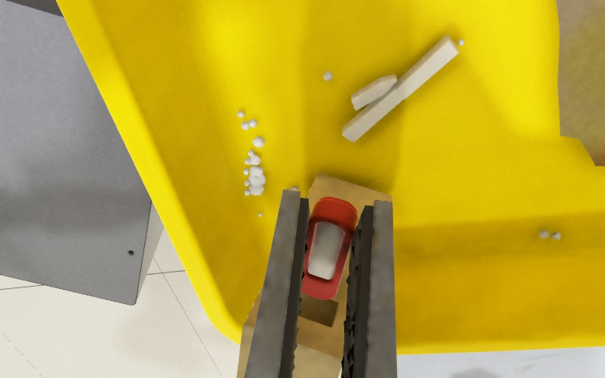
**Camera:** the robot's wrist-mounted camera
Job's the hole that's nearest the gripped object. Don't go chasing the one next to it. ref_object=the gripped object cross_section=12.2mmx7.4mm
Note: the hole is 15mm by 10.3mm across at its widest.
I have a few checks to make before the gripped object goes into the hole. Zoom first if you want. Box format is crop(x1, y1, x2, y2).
crop(200, 150, 410, 360)
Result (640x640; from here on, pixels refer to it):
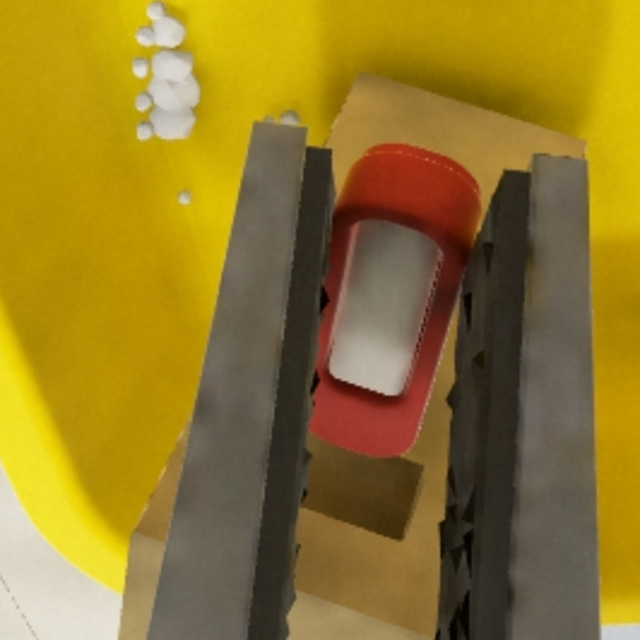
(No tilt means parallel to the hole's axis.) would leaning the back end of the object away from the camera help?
yes
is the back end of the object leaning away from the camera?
no
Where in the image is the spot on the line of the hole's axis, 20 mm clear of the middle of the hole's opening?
(379, 353)
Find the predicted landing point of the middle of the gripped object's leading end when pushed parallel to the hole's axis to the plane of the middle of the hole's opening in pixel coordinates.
(340, 492)
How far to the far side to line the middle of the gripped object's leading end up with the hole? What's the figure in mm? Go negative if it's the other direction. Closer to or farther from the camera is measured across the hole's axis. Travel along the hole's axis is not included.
+1.8
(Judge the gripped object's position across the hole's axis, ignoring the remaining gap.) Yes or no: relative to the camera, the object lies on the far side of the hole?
No
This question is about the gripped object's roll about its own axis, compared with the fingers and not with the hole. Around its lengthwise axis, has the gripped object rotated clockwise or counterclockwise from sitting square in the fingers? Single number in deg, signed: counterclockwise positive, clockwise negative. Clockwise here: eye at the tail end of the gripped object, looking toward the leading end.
-12
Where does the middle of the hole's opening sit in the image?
(348, 480)
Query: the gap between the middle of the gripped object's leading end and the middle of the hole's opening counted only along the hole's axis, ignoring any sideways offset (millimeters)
11.8
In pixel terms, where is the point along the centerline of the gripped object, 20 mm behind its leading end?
(385, 307)
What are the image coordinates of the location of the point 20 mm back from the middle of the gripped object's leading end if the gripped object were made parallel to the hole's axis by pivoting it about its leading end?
(392, 281)
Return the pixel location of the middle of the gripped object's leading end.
(357, 420)
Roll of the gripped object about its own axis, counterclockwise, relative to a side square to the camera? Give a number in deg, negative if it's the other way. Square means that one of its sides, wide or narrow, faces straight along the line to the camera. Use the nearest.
-4
